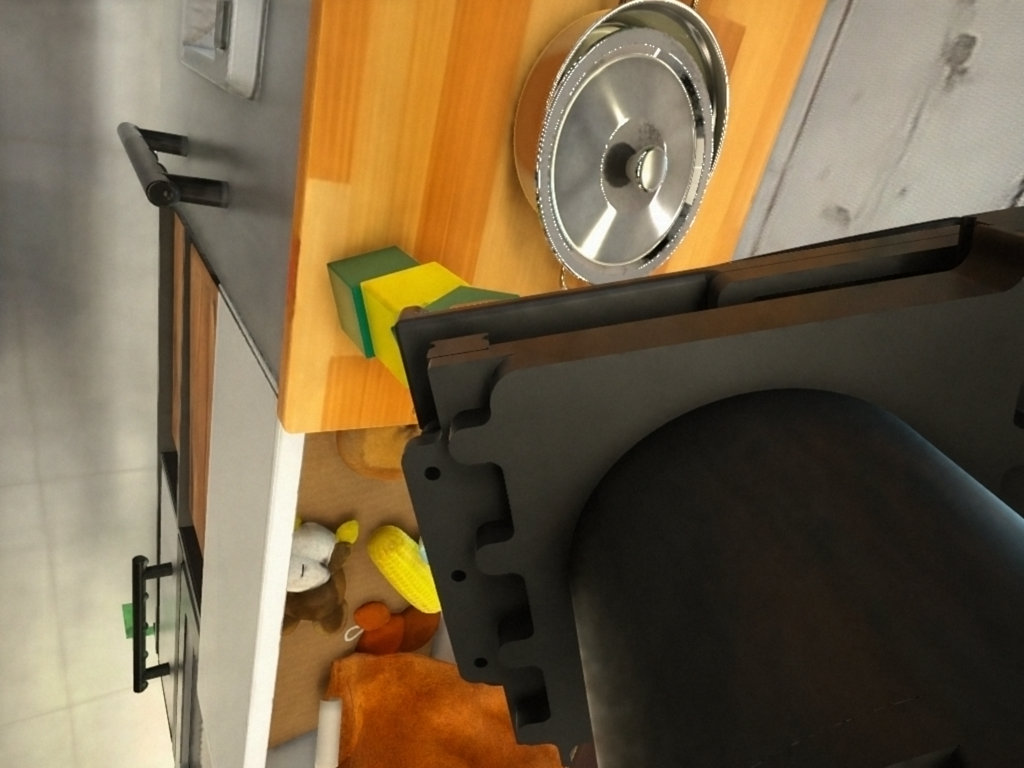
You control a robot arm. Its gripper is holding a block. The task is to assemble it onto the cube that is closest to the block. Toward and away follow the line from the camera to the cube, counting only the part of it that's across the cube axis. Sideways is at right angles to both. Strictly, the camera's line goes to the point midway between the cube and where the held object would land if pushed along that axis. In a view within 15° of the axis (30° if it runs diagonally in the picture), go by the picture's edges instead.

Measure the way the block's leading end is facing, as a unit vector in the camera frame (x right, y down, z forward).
[-0.65, -0.21, 0.73]
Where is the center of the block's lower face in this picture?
(441, 344)
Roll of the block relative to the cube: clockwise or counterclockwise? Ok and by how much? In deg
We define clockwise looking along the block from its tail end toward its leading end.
8.5° counterclockwise
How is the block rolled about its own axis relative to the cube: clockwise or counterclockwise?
Counterclockwise
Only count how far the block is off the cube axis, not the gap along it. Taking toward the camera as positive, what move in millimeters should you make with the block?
-4.7 mm
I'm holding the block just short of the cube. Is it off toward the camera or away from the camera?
It's off toward the camera.
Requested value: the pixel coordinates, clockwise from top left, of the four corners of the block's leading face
(388, 327), (460, 284), (487, 360), (422, 405)
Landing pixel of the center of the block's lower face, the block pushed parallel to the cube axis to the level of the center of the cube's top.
(429, 334)
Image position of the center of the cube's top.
(440, 339)
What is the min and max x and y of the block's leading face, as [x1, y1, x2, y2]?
[388, 284, 487, 405]
